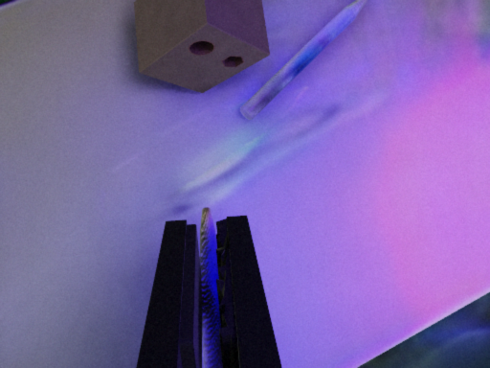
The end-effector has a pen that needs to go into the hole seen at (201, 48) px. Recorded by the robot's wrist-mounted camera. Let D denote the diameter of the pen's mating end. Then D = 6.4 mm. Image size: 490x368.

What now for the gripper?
Tilt the pen's tail end 22° to the far side, pivoting on its leading end. Shift the pen 0.0050 m right and 0.0049 m to the near side. Then push it straight in.
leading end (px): [206, 208]
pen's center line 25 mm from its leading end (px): [210, 270]
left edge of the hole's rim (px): [189, 49]
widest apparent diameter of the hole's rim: 24 px
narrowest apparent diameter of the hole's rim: 13 px
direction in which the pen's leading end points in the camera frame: [-0.11, -0.82, 0.56]
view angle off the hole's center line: 59°
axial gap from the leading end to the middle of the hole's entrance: 0.0645 m
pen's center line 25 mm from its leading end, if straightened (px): [213, 275]
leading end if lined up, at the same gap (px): [219, 204]
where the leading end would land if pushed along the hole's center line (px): [190, 55]
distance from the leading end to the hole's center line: 0.0070 m
